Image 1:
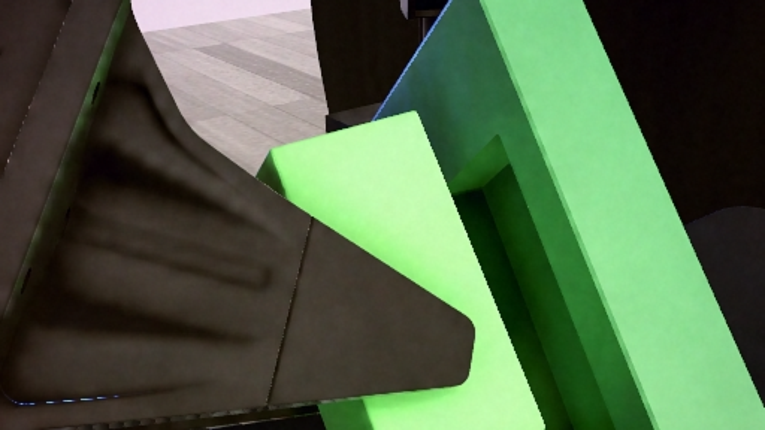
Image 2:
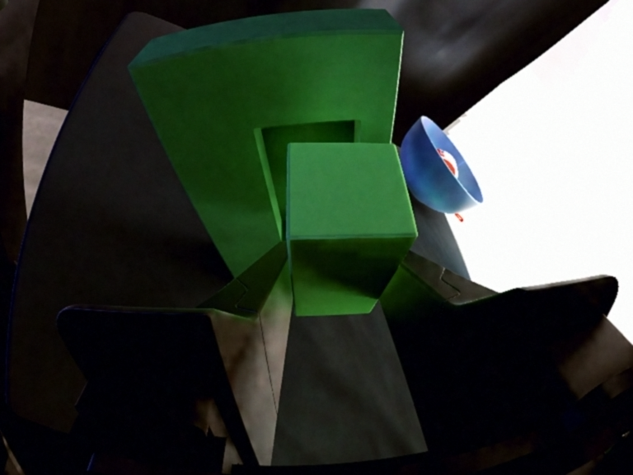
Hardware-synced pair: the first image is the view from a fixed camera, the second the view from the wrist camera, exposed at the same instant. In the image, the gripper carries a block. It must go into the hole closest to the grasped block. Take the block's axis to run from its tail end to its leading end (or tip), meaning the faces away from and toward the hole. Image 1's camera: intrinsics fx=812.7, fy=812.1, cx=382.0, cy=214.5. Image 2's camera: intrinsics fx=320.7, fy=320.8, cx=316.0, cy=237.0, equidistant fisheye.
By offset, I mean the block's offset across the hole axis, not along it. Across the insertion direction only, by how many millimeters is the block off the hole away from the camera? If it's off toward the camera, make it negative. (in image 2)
-9.1 mm

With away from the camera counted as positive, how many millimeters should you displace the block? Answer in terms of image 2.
9.1 mm

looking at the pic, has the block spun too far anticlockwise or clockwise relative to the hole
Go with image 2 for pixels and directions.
clockwise

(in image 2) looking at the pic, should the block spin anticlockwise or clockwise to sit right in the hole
anticlockwise

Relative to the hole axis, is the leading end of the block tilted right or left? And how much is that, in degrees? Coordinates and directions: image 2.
1.1 deg right

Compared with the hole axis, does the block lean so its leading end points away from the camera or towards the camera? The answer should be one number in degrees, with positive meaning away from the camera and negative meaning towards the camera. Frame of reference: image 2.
-4.7

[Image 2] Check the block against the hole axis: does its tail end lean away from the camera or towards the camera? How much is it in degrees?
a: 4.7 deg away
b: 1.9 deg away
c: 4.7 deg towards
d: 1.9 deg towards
a
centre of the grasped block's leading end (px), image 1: (448, 280)
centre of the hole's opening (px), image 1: (518, 314)
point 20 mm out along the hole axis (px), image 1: (431, 340)
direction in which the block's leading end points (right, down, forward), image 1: [0.88, -0.28, 0.39]
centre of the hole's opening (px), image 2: (313, 192)
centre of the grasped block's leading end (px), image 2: (334, 206)
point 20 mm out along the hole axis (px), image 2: (316, 234)
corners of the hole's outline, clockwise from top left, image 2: (252, 128), (361, 119), (354, 236), (281, 242)
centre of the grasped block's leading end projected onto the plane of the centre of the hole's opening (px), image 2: (330, 174)
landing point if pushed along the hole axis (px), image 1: (517, 262)

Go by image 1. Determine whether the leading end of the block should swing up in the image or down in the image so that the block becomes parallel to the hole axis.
down

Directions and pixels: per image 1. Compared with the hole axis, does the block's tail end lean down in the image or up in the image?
down
